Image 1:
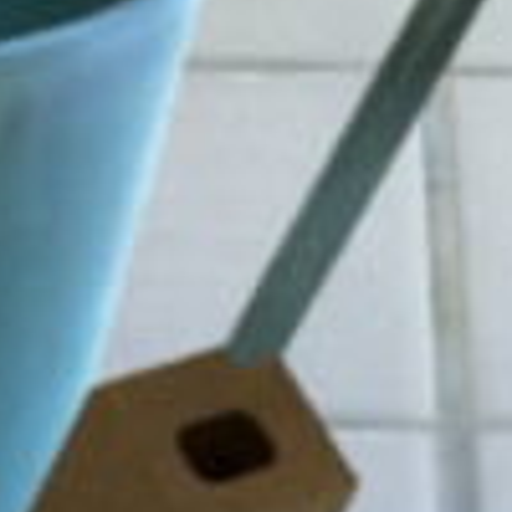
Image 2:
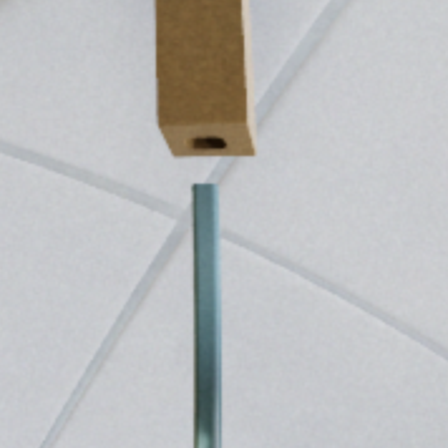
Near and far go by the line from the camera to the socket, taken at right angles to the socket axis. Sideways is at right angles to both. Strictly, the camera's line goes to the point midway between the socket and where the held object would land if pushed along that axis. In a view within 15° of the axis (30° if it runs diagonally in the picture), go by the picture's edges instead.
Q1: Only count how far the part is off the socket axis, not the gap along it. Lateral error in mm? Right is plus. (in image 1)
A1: -1.5 mm
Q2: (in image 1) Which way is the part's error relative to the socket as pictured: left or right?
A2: Left
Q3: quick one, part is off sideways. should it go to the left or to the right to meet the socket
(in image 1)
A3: to the right
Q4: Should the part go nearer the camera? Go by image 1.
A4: Yes
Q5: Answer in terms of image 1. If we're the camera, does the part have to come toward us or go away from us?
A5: toward us
